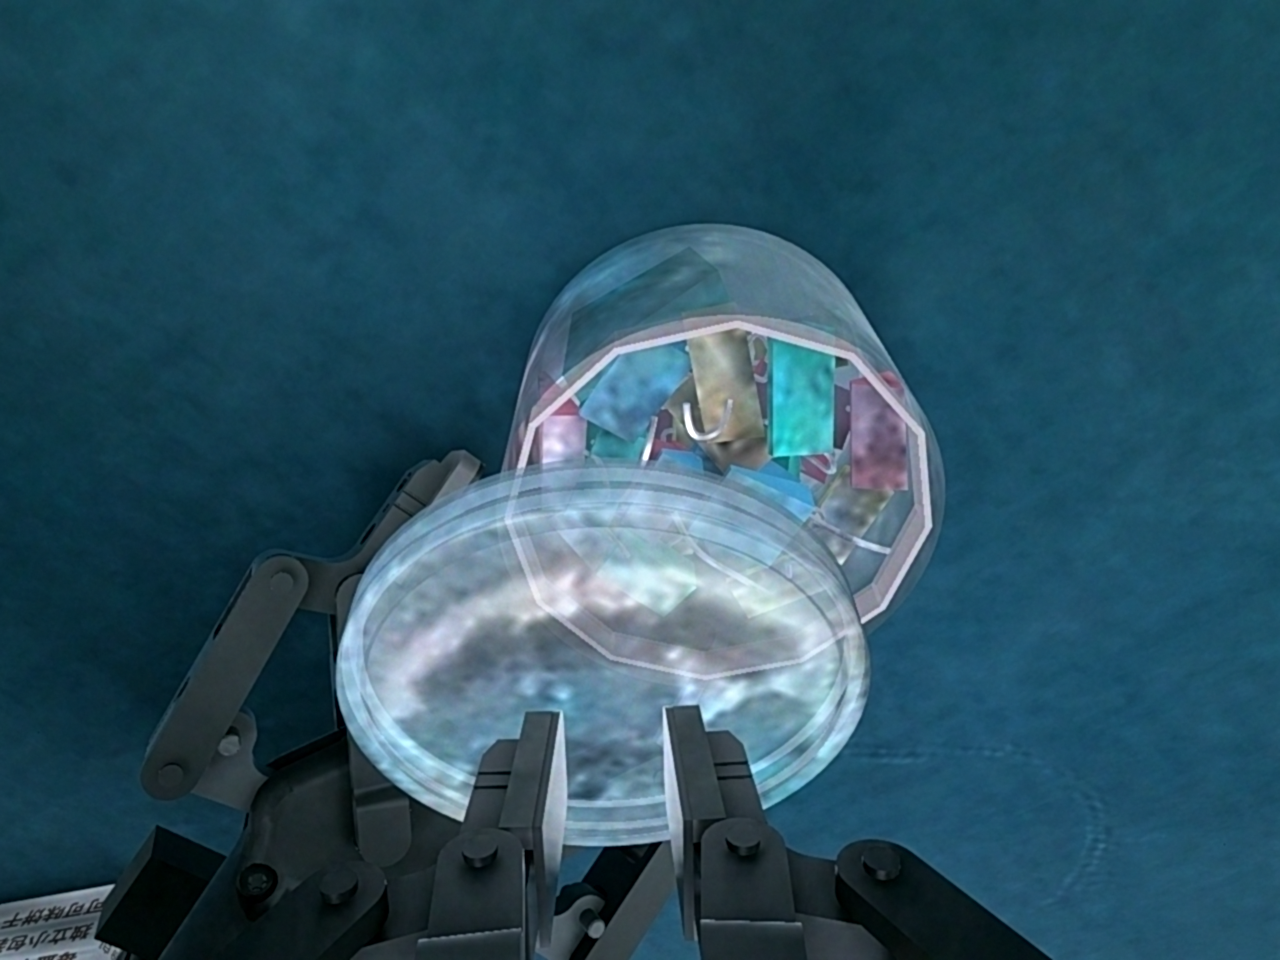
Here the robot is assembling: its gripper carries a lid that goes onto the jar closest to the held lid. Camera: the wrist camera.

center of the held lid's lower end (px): (606, 657)
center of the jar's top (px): (719, 522)
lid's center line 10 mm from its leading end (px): (606, 697)
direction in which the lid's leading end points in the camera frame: [-0.03, -0.62, 0.78]
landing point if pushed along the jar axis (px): (608, 578)
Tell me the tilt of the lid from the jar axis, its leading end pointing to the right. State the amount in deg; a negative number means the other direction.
-1
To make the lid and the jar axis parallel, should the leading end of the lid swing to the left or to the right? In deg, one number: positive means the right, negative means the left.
1
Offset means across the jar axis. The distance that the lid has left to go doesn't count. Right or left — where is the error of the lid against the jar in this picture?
Left
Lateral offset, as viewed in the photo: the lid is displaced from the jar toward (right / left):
Left
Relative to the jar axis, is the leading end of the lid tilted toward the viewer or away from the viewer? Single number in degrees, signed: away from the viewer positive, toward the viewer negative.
-7
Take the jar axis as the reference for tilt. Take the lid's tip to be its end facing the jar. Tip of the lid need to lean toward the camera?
No
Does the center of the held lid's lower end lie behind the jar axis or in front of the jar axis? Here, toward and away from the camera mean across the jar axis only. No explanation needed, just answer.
behind
